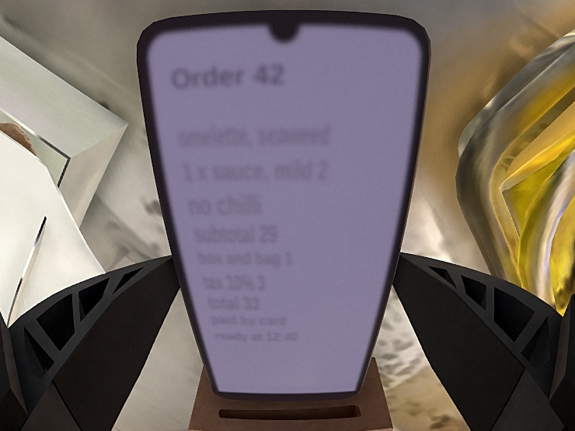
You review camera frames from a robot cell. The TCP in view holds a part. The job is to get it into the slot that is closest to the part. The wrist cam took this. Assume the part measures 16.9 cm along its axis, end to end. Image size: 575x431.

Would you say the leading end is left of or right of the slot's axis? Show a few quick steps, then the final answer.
Leading end at (286, 397), slot at (289, 413)
Gap along the axis ≈ 12.3 mm
Pushed straight in, it lands at (286, 409)
Its miss has a component of 3.3 px left
Scale that way ≈ 1.87 px/mm
Offset = 3.3 / 1.87 = 1.8 mm
Final answer: left
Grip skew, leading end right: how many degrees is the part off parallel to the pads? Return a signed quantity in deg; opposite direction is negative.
0
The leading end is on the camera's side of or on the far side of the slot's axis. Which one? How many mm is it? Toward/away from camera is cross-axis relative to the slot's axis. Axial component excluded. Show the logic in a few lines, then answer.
Leading end at (286, 397), slot at (289, 413)
Gap along the axis ≈ 12.3 mm
Pushed straight in, it lands at (286, 409)
Its miss has a component of 3.9 px away from the camera
Scale that way ≈ 1.46 px/mm
Offset = 3.9 / 1.46 = 2.7 mm
Final answer: far side, 2.7 mm
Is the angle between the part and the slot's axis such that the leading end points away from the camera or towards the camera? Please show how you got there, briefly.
Leading end at (286, 397)
50 mm back along its center line: (285, 342)
If it were straight, that would be at (285, 328)
The difference has a component of 12.3 px towards the camera
At about 1.62 px/mm, that's 12.3 / 1.62 = 7.6 mm
Its back end leans asin(7.6 / 50) = 9° that way, so its leading end points away from the camera
Final answer: away
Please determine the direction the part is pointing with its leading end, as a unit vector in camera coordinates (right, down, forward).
[0.01, 0.87, 0.50]
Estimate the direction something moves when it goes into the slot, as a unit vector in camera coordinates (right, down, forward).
[0.01, 0.93, 0.36]
